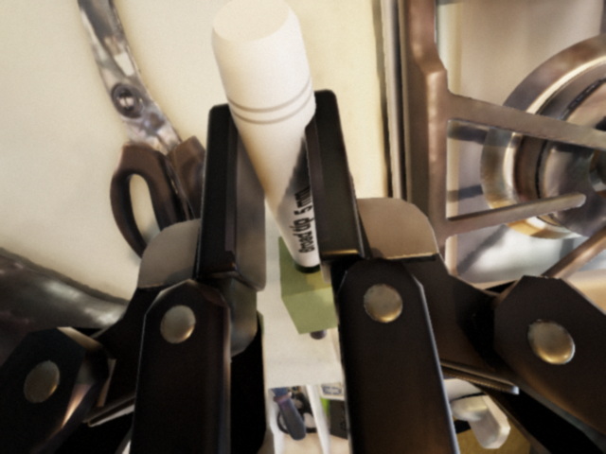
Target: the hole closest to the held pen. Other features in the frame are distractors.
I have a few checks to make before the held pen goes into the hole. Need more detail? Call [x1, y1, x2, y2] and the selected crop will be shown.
[190, 130, 390, 330]
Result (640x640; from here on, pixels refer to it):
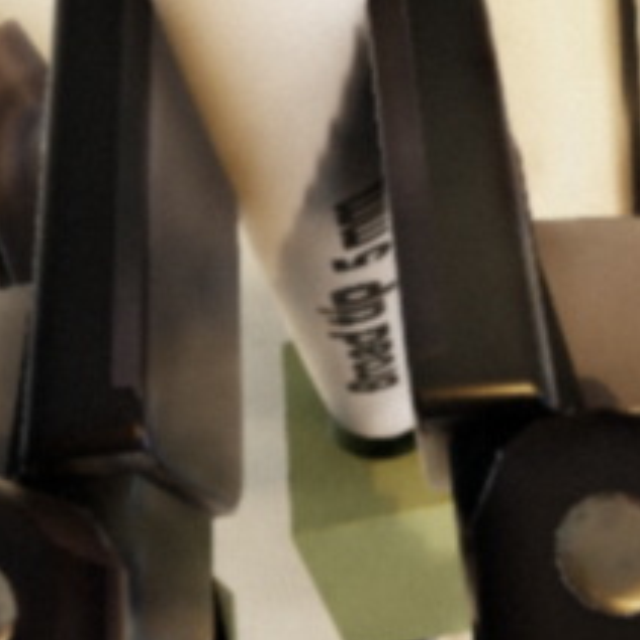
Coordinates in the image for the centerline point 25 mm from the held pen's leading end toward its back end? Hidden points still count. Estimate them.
(363, 322)
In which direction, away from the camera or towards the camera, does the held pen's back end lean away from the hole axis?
towards
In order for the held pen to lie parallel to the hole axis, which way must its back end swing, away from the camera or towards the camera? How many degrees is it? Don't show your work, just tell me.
22.8° away
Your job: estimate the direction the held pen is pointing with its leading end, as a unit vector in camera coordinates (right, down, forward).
[0.10, 0.39, 0.92]
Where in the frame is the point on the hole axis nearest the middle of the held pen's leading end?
(377, 385)
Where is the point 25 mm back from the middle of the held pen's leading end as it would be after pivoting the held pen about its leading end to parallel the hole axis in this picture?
(345, 265)
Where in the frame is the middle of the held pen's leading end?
(379, 382)
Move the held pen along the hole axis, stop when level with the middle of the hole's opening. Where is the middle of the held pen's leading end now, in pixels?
(386, 407)
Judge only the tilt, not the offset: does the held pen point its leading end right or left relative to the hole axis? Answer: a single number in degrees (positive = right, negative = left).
-0.5
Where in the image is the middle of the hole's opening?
(385, 410)
